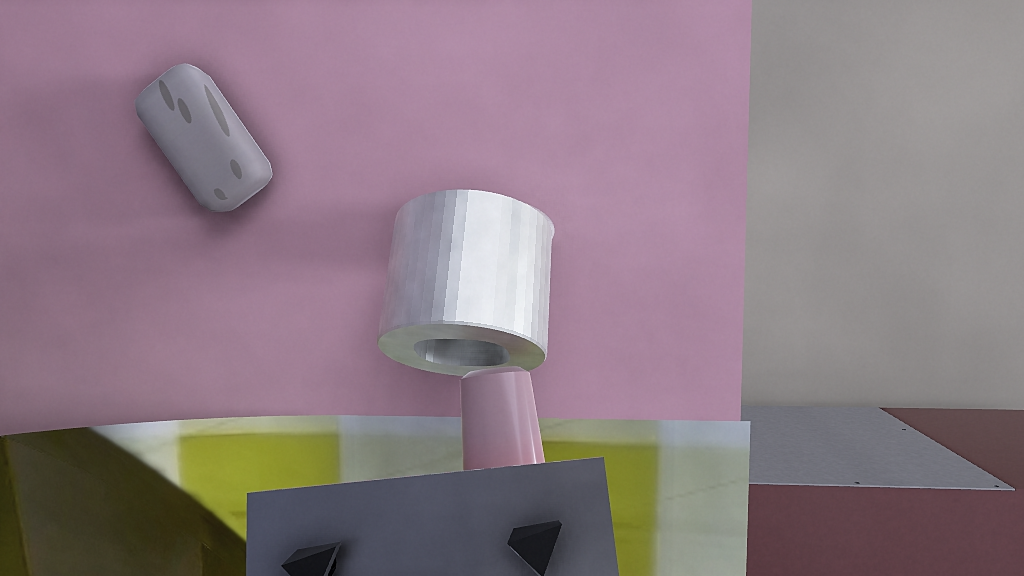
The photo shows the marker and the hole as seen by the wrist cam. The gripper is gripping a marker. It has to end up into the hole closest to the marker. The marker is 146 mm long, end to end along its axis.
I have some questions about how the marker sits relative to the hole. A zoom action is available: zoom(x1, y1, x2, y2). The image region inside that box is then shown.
zoom(420, 256, 740, 576)
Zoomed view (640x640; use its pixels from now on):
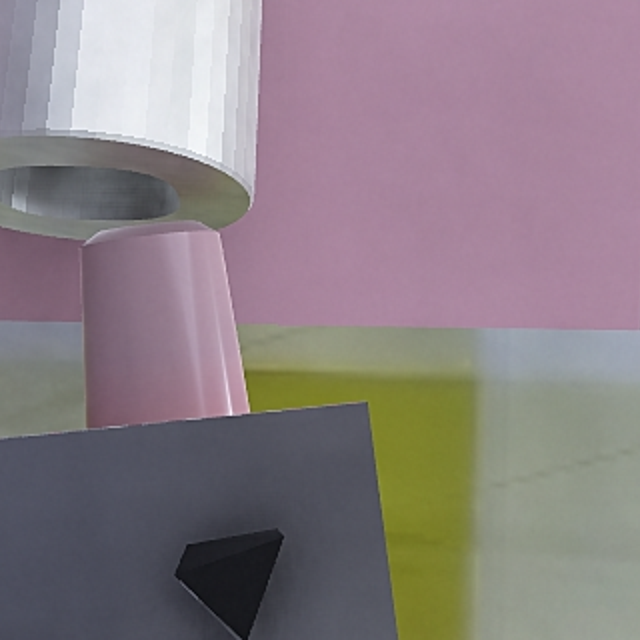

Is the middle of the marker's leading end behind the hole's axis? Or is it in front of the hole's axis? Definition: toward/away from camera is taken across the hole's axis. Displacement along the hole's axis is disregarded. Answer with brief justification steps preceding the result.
Leading end at [148, 229], hole at [84, 194]
Gap along the axis ≈ 4.5 mm
Pushed straight in, it lands at [151, 191]
Its miss has a component of 8.5 px toward the viewer
Scale that way ≈ 2.63 px/mm
Offset = 8.5 / 2.63 = 3.2 mm
Answer: in front

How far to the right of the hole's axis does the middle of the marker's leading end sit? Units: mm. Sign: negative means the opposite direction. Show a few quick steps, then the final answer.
Leading end at [148, 229], hole at [84, 194]
Gap along the axis ≈ 4.5 mm
Pushed straight in, it lands at [151, 191]
Its miss has a component of 66.6 px to the right
Scale that way ≈ 8.58 px/mm
Offset = 66.6 / 8.58 = 7.8 mm
Answer: 7.8

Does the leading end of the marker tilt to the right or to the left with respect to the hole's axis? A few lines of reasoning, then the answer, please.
Leading end at [148, 229]
10 mm back along its center line: [157, 317]
If it were straight, that would be at [142, 316]
The difference has a component of 16.2 px to the right
At about 8.94 px/mm, that's 16.2 / 8.94 = 1.8 mm
Its back end leans asin(1.8 / 10) = 10° that way, so its leading end points to the left
Answer: left

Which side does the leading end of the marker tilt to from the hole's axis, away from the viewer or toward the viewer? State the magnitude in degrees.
toward, 9°

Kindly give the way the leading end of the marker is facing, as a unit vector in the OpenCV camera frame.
[-0.11, -0.96, 0.24]

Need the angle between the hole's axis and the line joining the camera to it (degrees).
72°

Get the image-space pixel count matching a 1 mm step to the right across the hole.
8.5

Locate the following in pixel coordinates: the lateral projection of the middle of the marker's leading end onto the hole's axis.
[80, 231]
